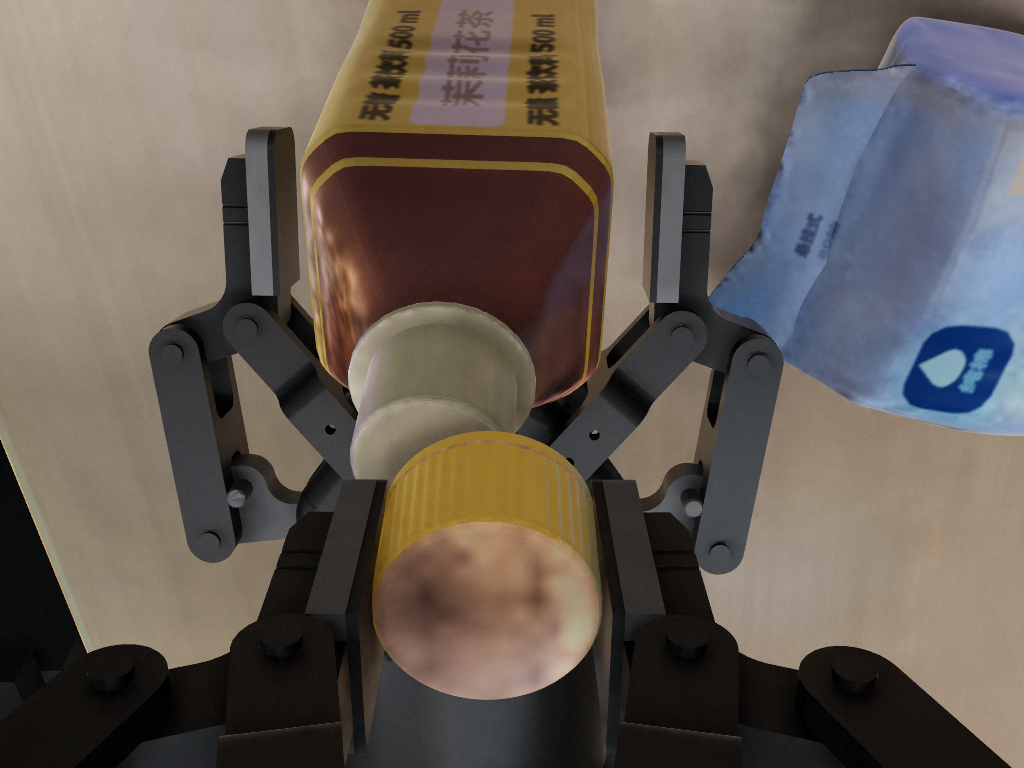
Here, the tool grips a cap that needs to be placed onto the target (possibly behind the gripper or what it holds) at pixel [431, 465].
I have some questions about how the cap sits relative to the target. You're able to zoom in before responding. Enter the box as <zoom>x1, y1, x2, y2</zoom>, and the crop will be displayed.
<zoom>160, 268, 660, 768</zoom>
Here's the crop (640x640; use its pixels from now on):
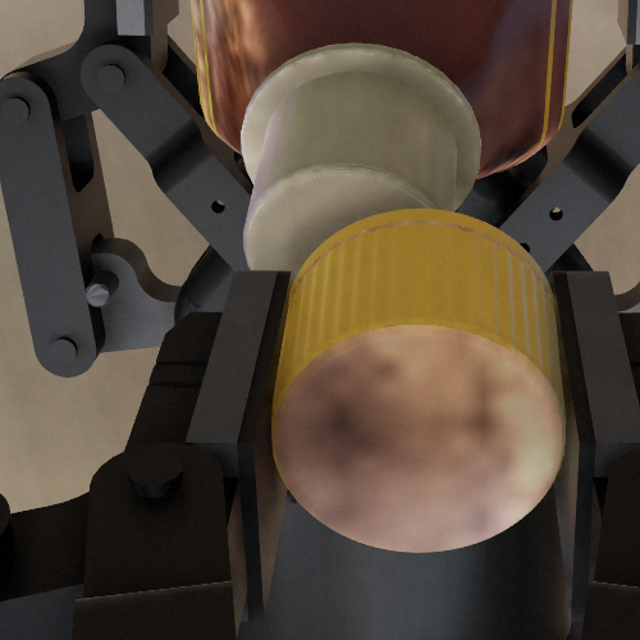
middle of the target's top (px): (347, 252)
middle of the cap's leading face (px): (421, 324)
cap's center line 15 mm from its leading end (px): (419, 403)
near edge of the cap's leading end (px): (434, 207)
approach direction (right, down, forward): [0.03, -0.58, 0.81]
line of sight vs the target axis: 40 deg
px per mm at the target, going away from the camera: 6.4
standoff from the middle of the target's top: 8.0 mm
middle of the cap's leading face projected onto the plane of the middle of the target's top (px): (424, 280)
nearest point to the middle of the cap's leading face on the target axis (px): (341, 296)

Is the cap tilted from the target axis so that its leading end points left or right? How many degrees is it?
1 deg left

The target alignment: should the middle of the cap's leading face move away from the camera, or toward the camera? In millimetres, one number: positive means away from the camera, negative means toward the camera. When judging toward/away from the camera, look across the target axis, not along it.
-3.2

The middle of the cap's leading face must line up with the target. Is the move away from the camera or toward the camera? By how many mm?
3.2 mm toward

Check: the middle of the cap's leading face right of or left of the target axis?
right

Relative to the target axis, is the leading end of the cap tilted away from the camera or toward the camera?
away

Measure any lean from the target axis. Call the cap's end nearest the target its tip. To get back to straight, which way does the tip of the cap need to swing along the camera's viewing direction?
Toward the camera

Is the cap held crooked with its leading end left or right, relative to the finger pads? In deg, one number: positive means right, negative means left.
0
